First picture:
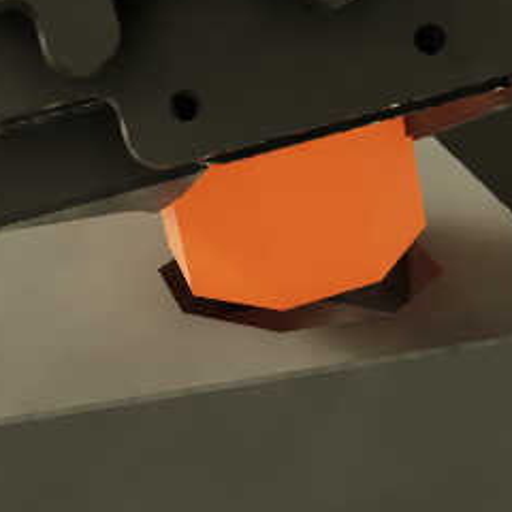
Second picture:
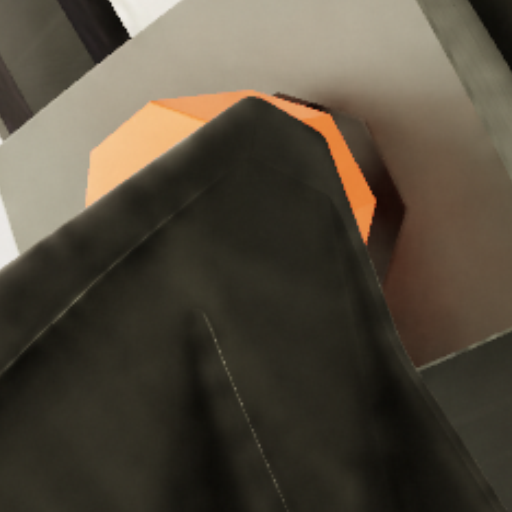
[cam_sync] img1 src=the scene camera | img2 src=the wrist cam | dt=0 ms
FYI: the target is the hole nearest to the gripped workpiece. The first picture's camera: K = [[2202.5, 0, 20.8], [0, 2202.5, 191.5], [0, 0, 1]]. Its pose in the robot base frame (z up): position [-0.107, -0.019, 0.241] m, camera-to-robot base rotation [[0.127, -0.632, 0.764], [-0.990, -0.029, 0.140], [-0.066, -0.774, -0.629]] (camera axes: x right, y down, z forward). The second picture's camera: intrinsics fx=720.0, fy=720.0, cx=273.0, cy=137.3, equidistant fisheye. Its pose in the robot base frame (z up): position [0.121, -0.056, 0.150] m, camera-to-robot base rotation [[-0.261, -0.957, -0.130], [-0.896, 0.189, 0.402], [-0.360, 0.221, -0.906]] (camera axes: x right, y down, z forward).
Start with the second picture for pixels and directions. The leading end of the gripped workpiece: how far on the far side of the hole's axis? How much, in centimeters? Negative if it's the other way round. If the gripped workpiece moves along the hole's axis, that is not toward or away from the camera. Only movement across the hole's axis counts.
0.0
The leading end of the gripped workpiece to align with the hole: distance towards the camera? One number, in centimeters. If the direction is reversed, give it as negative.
0.0
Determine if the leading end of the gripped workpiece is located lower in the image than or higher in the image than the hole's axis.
higher
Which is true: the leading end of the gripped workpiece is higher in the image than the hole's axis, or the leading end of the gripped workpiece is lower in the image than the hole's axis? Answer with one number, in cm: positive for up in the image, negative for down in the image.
0.1
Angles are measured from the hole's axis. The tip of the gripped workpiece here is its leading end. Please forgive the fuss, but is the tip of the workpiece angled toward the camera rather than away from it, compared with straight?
Yes
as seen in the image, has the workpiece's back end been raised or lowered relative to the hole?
it's been lowered.
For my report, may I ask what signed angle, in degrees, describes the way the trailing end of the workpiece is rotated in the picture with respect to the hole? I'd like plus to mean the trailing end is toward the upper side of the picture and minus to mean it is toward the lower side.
-9°
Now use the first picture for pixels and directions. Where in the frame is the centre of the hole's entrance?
(298, 270)
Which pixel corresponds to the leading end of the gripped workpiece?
(295, 237)
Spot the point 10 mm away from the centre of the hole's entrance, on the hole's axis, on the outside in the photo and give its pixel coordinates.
(294, 194)
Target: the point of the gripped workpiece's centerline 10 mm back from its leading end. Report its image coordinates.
(282, 167)
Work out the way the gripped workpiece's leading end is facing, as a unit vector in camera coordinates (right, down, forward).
[0.23, 0.85, 0.48]
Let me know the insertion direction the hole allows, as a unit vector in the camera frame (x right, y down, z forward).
[0.10, 0.93, 0.37]
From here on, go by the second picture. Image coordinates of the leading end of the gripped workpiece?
(270, 207)
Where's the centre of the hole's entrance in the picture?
(286, 217)
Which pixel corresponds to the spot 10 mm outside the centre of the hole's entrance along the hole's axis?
(249, 220)
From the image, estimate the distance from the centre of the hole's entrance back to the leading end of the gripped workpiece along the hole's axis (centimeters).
0.4
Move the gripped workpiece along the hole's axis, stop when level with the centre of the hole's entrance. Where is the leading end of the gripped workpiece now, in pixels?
(283, 206)
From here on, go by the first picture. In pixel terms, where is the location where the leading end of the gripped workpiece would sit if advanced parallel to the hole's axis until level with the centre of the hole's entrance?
(297, 265)
